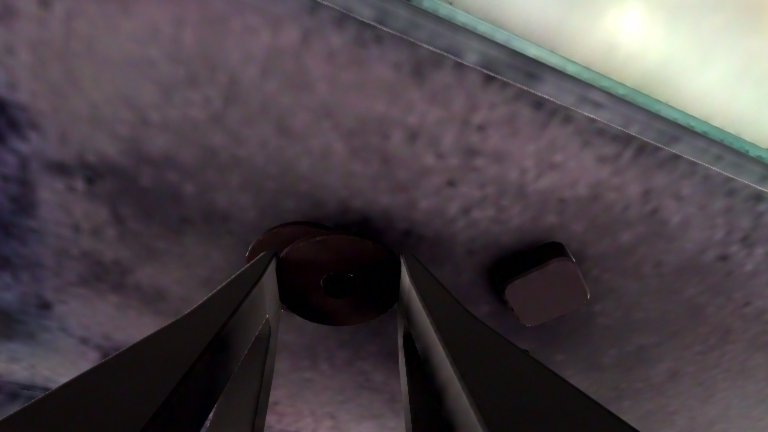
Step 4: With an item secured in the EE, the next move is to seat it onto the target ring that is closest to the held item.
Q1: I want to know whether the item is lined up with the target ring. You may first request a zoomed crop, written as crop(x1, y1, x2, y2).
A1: crop(240, 50, 550, 360)
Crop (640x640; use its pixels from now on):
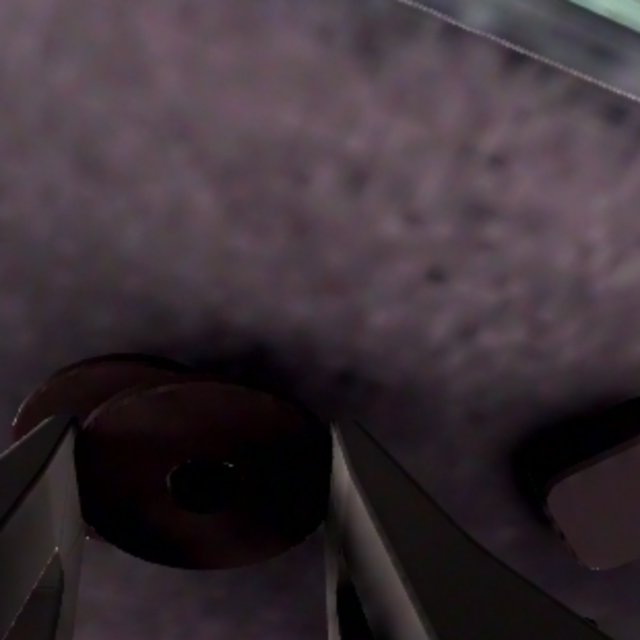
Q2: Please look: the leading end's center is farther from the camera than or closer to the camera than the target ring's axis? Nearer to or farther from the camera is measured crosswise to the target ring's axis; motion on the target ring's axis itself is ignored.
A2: Closer
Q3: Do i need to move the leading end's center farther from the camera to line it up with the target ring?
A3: Yes
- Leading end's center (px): (205, 472)
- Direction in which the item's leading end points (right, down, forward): [-0.04, -0.63, 0.78]
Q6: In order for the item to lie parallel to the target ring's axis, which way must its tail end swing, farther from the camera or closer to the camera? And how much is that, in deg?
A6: 5 degrees closer
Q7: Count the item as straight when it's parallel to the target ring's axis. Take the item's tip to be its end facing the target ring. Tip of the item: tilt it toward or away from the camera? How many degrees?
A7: Away, 5°
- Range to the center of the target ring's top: 11.7 cm
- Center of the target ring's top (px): (132, 461)
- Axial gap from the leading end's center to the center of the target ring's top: 10 mm
